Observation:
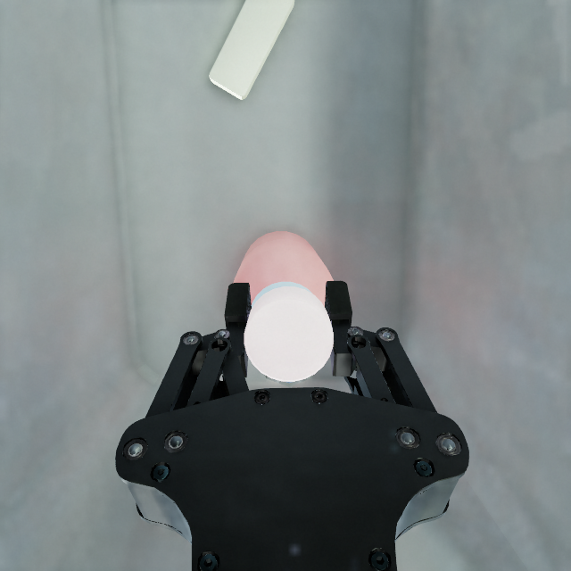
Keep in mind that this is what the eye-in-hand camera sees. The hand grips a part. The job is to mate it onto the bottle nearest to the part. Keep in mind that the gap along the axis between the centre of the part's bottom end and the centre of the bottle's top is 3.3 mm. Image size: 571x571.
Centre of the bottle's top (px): [289, 356]
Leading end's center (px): [288, 326]
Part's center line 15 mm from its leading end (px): [288, 339]
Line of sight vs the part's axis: 17°
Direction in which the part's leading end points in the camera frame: [0.00, -0.20, 0.98]
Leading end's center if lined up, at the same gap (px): [289, 359]
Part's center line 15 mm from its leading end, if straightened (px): [289, 339]

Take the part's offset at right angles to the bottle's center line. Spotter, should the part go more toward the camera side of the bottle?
No

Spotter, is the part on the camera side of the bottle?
Yes

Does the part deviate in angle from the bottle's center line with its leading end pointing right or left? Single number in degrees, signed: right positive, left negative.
1
